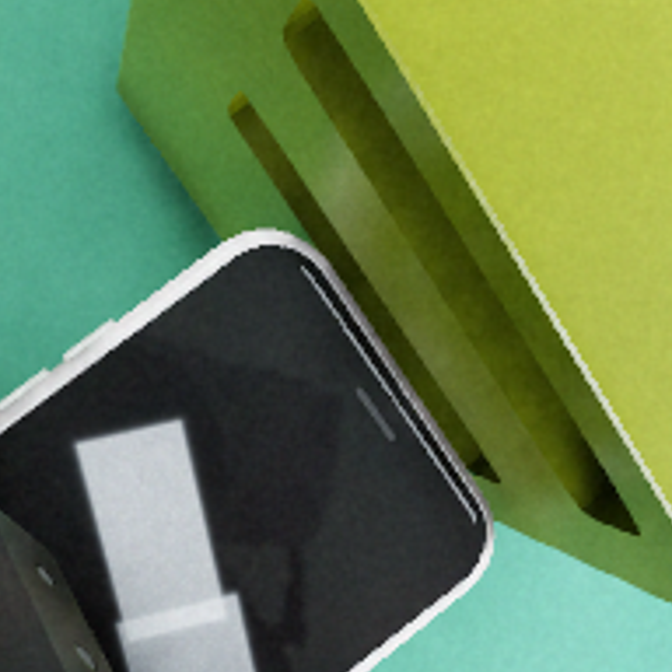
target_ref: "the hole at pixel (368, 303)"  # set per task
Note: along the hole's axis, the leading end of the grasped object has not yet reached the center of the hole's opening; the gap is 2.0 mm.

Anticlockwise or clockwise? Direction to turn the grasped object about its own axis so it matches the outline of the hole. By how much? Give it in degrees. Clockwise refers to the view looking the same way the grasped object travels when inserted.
0°
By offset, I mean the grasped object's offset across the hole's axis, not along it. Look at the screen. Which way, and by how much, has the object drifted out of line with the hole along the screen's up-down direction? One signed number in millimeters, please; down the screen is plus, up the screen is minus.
+14.2 mm
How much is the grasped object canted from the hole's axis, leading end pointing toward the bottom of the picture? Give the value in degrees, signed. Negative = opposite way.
1
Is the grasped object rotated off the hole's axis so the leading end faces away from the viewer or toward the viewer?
Toward
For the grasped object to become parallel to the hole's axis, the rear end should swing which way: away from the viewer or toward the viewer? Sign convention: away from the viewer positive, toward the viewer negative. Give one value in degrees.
-3
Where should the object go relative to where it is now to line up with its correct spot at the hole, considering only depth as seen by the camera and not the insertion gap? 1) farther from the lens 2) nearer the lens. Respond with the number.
2
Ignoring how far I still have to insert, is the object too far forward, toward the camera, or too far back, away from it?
It's too far back.
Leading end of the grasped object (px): (403, 381)
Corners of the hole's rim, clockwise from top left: (240, 86), (506, 487), (467, 472), (223, 111)
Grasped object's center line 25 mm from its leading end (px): (289, 469)
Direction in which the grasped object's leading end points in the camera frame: [0.79, -0.60, 0.06]
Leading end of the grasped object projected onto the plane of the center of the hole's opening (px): (411, 374)
